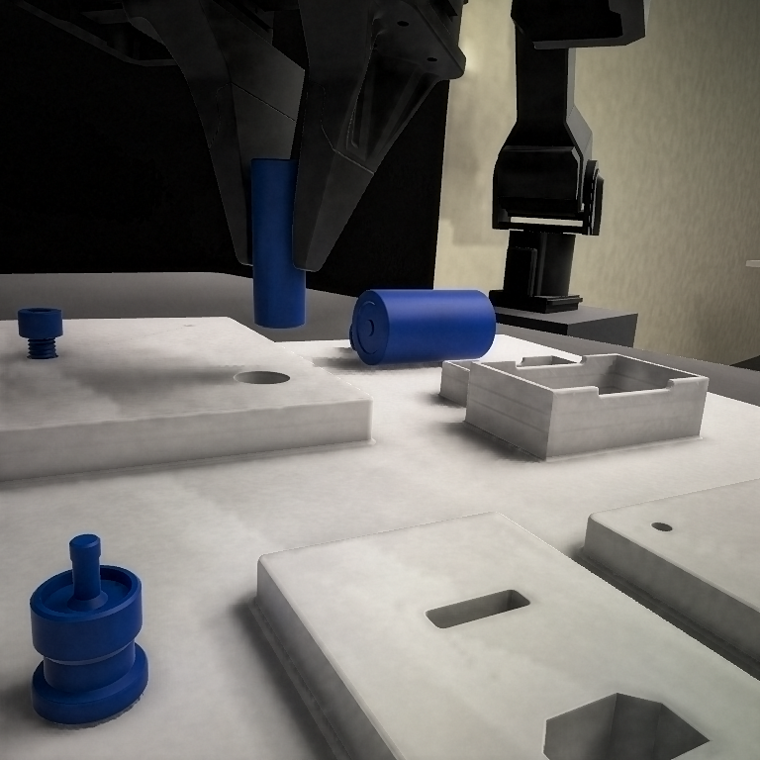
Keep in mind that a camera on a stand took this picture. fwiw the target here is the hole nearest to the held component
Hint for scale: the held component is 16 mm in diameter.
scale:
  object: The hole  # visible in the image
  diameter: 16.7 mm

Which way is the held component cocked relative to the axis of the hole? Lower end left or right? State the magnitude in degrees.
right, 2°

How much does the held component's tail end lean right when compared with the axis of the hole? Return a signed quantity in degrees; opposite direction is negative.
-2

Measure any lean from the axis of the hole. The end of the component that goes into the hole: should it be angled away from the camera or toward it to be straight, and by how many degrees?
Toward the camera, 2°

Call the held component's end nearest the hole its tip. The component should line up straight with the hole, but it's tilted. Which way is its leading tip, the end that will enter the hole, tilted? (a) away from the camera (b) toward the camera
a

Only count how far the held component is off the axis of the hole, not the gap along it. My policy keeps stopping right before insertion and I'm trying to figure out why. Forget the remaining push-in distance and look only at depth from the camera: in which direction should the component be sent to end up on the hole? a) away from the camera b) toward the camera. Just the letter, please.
b
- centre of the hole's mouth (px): (262, 377)
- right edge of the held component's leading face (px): (305, 323)
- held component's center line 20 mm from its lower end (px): (279, 259)
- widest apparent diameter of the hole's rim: 55 px
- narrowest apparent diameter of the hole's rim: 13 px
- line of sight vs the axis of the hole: 76°
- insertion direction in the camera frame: [-0.06, 0.97, 0.23]
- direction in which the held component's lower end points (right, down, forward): [-0.03, 0.96, 0.28]
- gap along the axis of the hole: 15.4 mm
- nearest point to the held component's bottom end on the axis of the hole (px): (262, 327)
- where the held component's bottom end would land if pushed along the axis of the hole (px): (278, 371)
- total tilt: 3°
